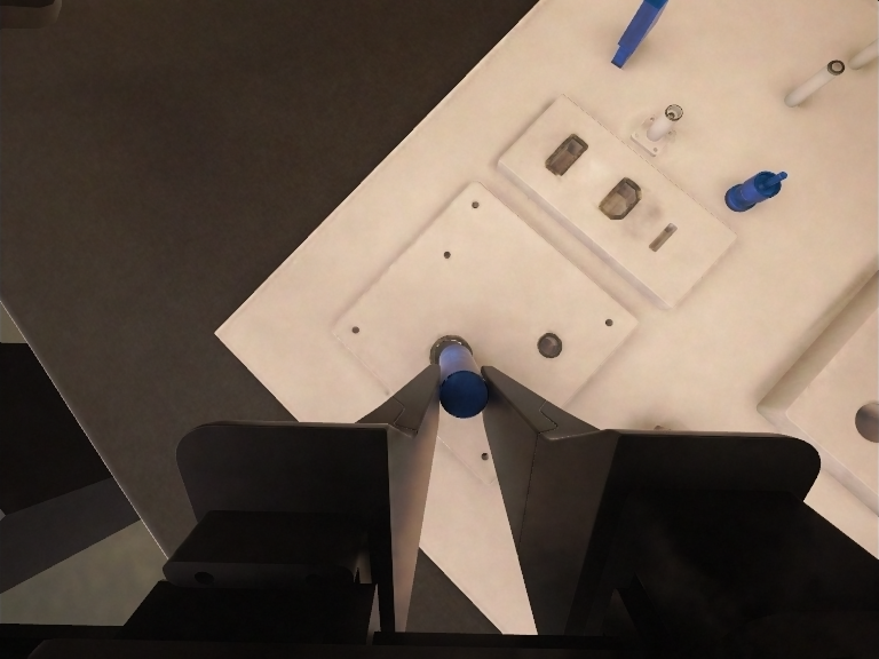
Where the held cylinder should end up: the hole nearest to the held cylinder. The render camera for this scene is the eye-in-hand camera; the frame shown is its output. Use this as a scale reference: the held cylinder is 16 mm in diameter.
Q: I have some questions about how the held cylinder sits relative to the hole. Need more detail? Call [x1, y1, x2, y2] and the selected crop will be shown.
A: [380, 300, 500, 420]
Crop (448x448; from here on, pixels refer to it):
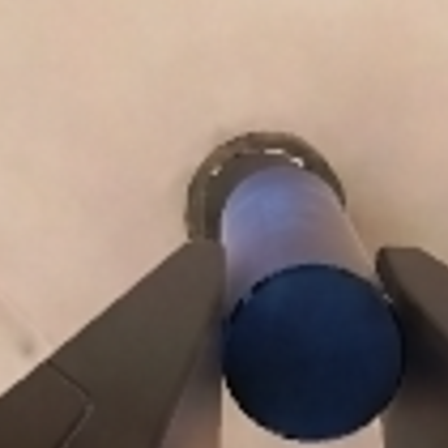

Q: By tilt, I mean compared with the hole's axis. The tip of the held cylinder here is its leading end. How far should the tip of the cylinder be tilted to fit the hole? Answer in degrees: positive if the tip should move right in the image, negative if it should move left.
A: +2°

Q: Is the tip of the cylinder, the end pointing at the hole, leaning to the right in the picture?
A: No
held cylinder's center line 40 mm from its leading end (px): (306, 323)

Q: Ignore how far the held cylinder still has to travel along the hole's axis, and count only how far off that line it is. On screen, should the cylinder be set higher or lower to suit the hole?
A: higher

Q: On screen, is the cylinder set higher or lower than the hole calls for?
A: lower
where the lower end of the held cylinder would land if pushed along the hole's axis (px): (282, 225)
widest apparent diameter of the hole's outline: 128 px
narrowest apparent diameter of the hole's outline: 126 px

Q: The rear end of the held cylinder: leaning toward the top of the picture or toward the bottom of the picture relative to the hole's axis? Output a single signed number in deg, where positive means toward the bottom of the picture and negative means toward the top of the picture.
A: +12
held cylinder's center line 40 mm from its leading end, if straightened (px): (287, 235)
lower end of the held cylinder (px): (282, 226)
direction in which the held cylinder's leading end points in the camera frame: [0.00, -0.13, 0.99]

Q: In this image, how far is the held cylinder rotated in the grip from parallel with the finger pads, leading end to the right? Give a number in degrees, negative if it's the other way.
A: 0
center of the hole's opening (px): (262, 212)
